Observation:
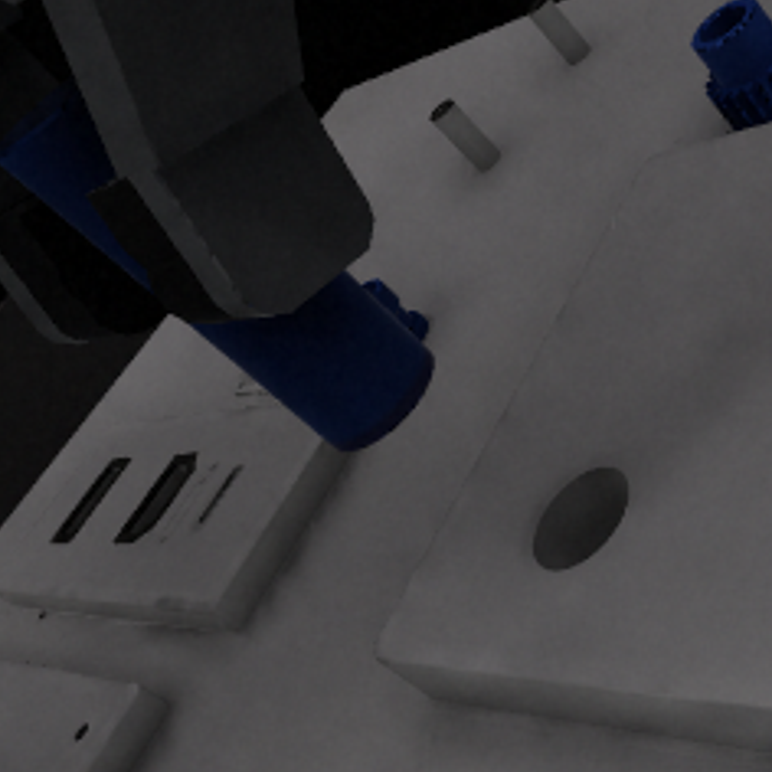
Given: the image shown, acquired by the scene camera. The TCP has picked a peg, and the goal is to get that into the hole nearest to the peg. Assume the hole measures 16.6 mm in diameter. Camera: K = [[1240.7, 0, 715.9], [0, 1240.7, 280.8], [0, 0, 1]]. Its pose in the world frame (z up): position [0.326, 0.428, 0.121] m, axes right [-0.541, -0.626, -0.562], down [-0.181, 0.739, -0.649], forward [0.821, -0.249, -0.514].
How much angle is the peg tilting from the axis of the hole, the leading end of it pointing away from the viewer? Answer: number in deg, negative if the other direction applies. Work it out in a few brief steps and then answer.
If it were straight, the peg would be seen about 66° from end-on
It's seen about 66° from end-on
Its tail end leans 66 - 66 = 0°
Answer: 0
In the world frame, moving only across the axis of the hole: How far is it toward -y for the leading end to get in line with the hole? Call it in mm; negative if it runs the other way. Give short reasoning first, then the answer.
Move toward the bottom of the picture ≈ -5.2 mm, along [0.03, 1.00, 0.00]
Move away from the viewer ≈ 3.0 mm, along [1.00, -0.03, 0.00]
y: -5.2 × 1.0 + 3.0 × -0.03 = -5.3 mm
Answer: 5.3
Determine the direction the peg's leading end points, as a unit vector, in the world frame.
[0.00, 0.03, -1.00]
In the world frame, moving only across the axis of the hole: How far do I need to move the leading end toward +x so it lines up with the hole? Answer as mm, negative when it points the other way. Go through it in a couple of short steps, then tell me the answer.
Move toward the bottom of the picture ≈ -5.2 mm, along [0.03, 1.00, 0.00]
Move away from the viewer ≈ 3.0 mm, along [1.00, -0.03, 0.00]
x: -5.2 × 0.03 + 3.0 × 1.0 = 2.8 mm
Answer: 2.8
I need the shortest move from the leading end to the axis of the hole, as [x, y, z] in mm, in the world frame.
[2.9, -5.3, 0.0]
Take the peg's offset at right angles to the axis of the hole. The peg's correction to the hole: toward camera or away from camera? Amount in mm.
Away from camera, 3.0 mm.
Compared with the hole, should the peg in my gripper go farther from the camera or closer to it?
It should go farther from the camera.
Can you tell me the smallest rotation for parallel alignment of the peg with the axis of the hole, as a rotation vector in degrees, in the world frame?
[-1, 0, 0]
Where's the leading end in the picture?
(385, 401)
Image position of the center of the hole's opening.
(579, 516)
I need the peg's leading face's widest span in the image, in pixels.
136 px
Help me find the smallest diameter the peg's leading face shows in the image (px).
55 px
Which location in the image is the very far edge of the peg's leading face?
(366, 383)
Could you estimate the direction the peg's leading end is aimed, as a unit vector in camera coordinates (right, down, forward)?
[0.54, 0.67, 0.51]
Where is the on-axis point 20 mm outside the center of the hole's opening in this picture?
(485, 433)
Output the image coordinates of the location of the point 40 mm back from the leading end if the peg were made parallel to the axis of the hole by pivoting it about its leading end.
(121, 174)
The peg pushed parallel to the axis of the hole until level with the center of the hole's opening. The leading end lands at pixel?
(564, 554)
